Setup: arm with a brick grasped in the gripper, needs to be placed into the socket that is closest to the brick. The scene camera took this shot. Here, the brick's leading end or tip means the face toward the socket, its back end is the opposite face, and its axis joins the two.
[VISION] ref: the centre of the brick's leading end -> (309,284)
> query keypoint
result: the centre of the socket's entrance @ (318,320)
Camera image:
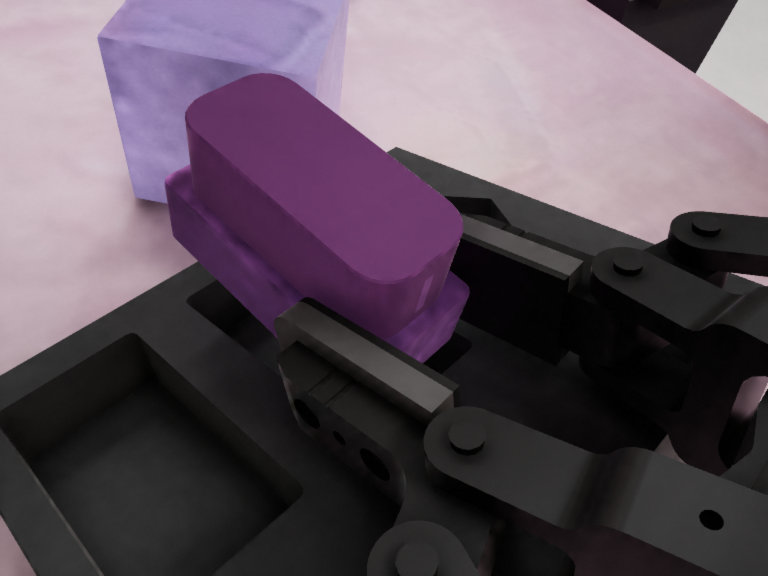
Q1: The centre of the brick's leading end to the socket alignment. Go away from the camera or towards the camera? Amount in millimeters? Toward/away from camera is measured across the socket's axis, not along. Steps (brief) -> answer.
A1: Leading end at (309,284), socket at (318,320)
Gap along the axis ≈ 10.9 mm
Pushed straight in, it lands at (317,319)
Its miss has a component of 1.7 px away from the camera
Scale that way ≈ 2.77 px/mm
Offset = 1.7 / 2.77 = 0.6 mm
=> 0.6 mm towards

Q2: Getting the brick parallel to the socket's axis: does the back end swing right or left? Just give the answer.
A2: left

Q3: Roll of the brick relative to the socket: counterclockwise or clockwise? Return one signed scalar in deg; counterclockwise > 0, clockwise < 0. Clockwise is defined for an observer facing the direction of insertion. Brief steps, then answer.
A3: Across its leading end, its midline runs from (222,204) to (409,375)
Matched to the socket, that would run from (224,203) to (406,377)
So it's rolled about 1° counterclockwise
=> +1

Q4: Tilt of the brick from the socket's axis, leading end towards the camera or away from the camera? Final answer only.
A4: away

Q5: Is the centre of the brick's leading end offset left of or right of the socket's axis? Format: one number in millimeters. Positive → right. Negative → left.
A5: -0.3
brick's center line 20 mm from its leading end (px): (315,225)
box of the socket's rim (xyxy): [182, 236, 476, 441]
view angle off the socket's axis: 49°
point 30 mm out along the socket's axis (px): (295,215)
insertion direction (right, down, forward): [0.10, 0.76, 0.64]
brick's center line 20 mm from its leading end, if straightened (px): (292,210)
